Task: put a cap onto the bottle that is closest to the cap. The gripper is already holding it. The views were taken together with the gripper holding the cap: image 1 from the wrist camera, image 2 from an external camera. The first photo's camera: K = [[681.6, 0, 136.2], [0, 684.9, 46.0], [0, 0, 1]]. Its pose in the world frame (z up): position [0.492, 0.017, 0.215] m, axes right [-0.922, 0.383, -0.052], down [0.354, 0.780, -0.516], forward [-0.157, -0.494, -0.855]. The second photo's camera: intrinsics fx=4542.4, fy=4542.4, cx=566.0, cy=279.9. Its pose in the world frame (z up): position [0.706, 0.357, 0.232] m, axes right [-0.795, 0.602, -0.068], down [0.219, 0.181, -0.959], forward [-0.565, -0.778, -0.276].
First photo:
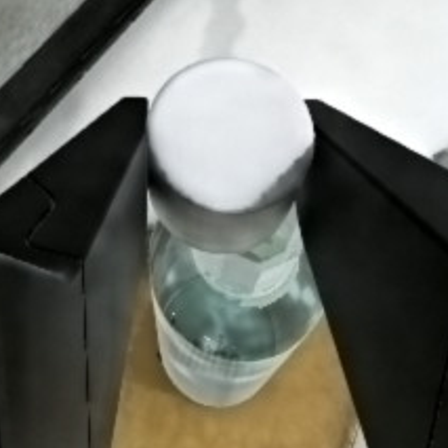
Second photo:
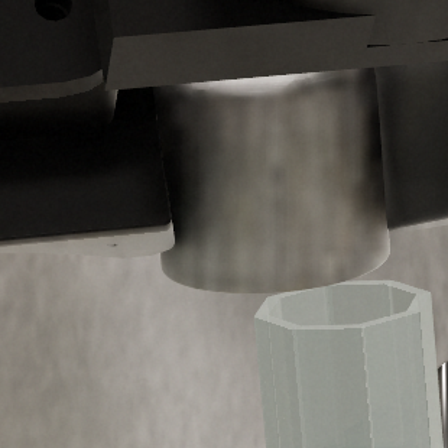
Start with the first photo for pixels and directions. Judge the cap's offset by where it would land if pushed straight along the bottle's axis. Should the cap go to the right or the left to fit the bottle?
It should go to the right.
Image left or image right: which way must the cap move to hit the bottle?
Image right
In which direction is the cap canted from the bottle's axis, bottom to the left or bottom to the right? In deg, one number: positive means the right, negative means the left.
-0.9
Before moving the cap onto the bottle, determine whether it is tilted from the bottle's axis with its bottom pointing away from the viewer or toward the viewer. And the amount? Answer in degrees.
0.7 deg away
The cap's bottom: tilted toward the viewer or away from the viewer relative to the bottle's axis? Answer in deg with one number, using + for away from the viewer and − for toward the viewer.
0.7
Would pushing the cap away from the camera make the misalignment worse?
Yes
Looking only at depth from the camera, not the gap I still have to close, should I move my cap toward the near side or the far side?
Toward the near side.
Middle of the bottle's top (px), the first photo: (255, 215)
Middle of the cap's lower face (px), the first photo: (219, 181)
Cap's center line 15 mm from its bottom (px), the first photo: (226, 145)
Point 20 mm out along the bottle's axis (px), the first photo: (269, 170)
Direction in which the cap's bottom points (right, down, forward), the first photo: [0.04, 0.50, 0.86]
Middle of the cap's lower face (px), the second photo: (276, 261)
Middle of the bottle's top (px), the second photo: (343, 304)
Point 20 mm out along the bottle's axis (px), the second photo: (326, 110)
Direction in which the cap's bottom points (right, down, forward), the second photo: [0.05, 0.96, 0.29]
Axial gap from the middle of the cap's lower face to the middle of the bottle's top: 4.2 mm
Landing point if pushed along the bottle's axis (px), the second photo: (279, 301)
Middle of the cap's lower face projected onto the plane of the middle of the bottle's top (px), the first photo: (218, 190)
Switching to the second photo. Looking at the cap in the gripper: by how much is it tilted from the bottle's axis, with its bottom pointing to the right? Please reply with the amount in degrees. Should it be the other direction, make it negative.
-0.8
